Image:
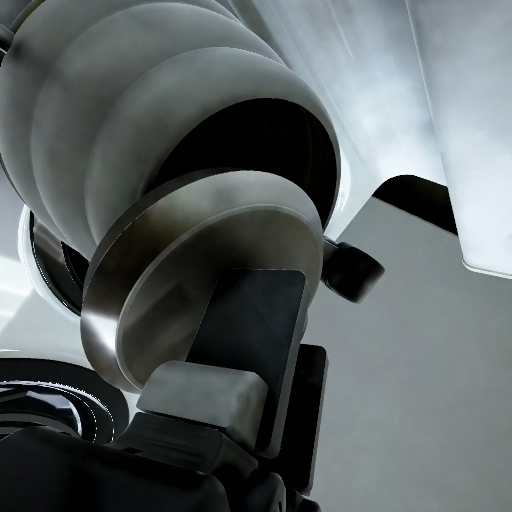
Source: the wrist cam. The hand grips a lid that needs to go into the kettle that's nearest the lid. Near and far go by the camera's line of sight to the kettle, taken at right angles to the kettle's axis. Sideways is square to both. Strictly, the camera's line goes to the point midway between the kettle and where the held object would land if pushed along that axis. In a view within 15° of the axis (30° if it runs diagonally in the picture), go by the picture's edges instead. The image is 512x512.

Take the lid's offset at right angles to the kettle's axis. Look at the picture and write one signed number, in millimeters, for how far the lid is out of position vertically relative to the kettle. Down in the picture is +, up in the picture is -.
+26 mm

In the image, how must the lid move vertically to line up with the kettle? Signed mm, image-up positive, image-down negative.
+26 mm

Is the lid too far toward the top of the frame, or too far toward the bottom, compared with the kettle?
Too far toward the bottom
